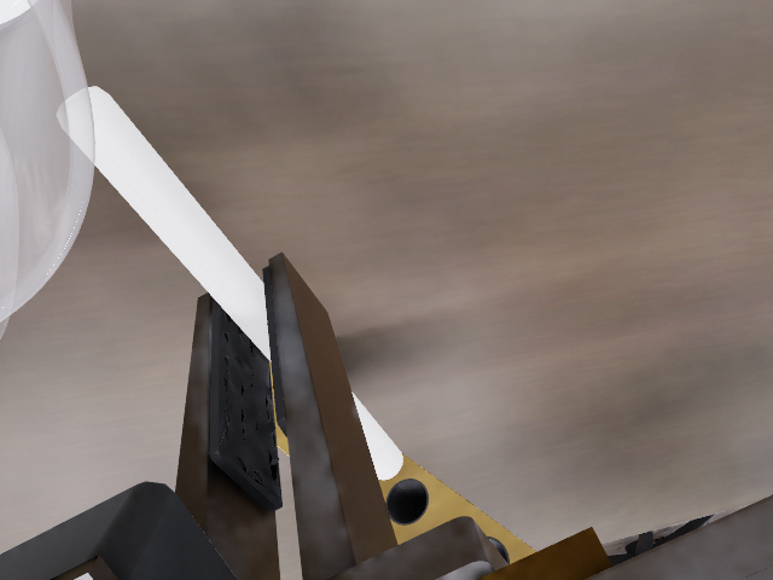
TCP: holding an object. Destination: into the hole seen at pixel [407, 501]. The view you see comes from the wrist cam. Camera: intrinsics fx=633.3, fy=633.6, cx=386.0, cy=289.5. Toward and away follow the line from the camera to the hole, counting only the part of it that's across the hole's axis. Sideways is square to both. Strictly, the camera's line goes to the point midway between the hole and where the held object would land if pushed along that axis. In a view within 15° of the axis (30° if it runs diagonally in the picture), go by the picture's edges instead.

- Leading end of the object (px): [387, 464]
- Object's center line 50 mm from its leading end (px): [306, 369]
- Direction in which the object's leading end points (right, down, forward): [0.43, 0.67, 0.60]
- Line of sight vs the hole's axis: 31°
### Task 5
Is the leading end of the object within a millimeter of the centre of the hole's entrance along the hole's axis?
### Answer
No
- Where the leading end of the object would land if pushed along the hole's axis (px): [395, 471]
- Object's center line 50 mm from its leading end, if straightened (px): [308, 389]
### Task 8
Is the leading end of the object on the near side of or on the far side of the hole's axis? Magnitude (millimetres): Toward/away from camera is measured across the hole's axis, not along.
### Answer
Far side, 10 mm
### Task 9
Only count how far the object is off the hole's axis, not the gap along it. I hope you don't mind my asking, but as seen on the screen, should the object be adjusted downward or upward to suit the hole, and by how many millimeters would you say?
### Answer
Downward, 4 mm
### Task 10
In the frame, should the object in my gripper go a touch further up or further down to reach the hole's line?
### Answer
down
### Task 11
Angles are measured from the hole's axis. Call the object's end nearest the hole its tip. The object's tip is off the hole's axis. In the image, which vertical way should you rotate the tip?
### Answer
Up
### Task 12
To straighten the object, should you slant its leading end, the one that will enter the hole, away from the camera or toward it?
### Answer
away
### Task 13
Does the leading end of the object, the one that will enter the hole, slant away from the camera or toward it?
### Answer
toward
